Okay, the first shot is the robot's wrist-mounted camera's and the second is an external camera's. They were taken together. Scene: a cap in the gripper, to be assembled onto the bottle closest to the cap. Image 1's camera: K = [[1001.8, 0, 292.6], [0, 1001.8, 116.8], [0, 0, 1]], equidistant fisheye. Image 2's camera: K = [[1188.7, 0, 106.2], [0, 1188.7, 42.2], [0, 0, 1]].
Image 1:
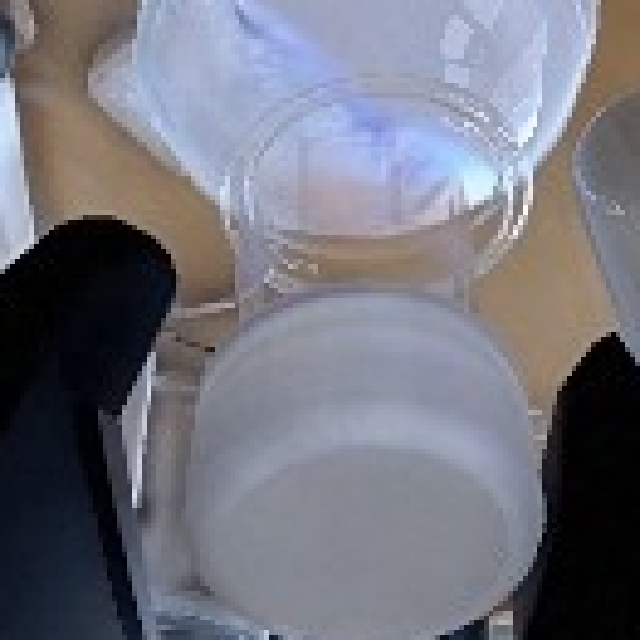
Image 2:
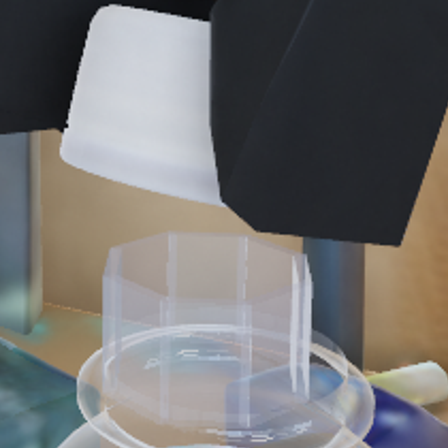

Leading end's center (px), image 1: (360, 412)
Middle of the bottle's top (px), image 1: (358, 313)
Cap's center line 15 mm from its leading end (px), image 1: (363, 532)
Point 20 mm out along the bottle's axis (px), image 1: (364, 493)
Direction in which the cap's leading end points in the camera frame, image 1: [0.04, -0.40, 0.91]
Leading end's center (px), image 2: (191, 183)
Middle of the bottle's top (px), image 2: (206, 265)
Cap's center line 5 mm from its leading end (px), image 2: (200, 139)
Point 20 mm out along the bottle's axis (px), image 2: (210, 91)
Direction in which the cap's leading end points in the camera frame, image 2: [-0.21, 0.98, 0.01]
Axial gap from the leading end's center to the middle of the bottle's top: 9.9 mm
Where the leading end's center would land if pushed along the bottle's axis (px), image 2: (189, 269)
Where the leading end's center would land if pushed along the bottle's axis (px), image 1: (358, 330)
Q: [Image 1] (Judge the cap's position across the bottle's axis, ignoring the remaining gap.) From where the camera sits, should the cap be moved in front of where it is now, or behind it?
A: in front
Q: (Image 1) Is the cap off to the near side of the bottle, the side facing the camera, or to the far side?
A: far
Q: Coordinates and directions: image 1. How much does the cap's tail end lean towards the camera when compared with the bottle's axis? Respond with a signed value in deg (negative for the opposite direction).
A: 15
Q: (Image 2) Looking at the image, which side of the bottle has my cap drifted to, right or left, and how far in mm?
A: Left, 1.9 mm
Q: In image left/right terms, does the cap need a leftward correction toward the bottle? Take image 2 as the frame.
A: No
